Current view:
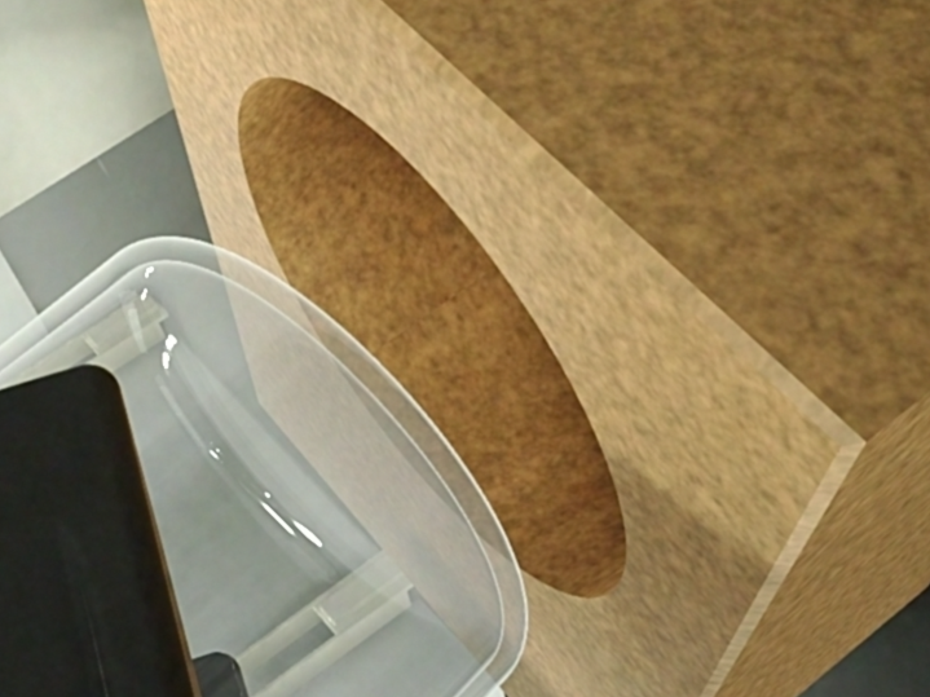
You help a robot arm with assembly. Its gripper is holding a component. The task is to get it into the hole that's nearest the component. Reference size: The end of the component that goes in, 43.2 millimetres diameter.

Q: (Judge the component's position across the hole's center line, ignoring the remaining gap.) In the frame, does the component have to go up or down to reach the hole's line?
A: It has to go up in the frame.
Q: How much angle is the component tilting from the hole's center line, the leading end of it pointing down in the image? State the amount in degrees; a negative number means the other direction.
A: -7
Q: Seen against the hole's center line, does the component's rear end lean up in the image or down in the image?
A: down
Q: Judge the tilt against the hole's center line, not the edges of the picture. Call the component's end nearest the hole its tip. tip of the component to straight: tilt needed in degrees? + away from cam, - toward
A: -6°
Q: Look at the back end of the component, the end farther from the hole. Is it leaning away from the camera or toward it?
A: Toward it
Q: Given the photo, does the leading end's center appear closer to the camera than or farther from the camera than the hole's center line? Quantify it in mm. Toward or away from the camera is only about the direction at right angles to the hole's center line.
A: farther, 8.3 mm
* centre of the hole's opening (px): [415, 351]
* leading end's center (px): [335, 444]
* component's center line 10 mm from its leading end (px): [241, 530]
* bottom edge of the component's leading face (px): [510, 642]
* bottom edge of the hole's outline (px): [590, 598]
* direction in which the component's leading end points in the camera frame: [0.70, -0.64, 0.32]
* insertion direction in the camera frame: [0.80, -0.57, 0.22]
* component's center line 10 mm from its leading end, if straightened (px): [229, 519]
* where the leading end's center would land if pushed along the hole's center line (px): [407, 393]
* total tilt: 9 degrees
